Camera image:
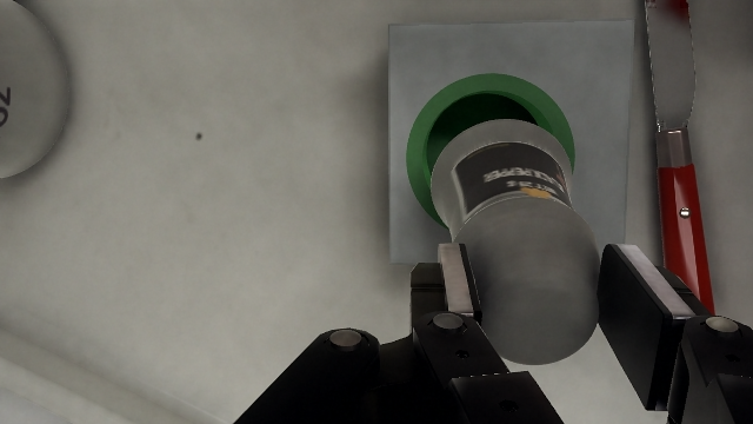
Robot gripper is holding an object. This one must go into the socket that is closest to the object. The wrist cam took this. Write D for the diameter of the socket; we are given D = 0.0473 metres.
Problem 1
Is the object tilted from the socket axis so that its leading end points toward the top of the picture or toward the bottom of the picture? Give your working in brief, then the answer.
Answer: Leading end at (500, 182)
50 mm back along its center line: (525, 273)
If it were straight, that would be at (513, 202)
The difference has a component of 73.5 px toward the bottom of the picture
At about 3.92 px/mm, that's 73.5 / 3.92 = 18.8 mm
Its tail end leans asin(18.8 / 50) = 22° that way, so its leading end points toward the top of the picture
Answer: up
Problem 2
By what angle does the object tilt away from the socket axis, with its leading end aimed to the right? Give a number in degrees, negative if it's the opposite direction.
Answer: -4
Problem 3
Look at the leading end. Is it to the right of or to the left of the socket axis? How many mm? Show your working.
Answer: Leading end at (500, 182), socket at (489, 158)
Gap along the axis ≈ 24.9 mm
Pushed straight in, it lands at (495, 175)
Its miss has a component of 6.5 px to the right
Scale that way ≈ 2.86 px/mm
Offset = 6.5 / 2.86 = 2.3 mm
Answer: right, 2.3 mm
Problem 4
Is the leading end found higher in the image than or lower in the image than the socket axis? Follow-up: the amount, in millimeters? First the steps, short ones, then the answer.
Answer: Leading end at (500, 182), socket at (489, 158)
Gap along the axis ≈ 24.9 mm
Pushed straight in, it lands at (495, 175)
Its miss has a component of 17.2 px toward the bottom of the picture
Scale that way ≈ 2.83 px/mm
Offset = 17.2 / 2.83 = 6.1 mm
Answer: lower, 6.1 mm
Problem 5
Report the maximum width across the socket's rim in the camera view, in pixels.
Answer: 136 px
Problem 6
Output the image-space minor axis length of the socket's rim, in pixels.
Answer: 133 px
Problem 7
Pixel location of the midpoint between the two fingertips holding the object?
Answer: (530, 280)
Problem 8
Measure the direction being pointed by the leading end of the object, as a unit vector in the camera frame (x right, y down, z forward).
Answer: [0.03, -0.50, 0.86]
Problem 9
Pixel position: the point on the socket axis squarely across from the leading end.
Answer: (493, 163)
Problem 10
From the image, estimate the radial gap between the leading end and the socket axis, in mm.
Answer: 6.5 mm
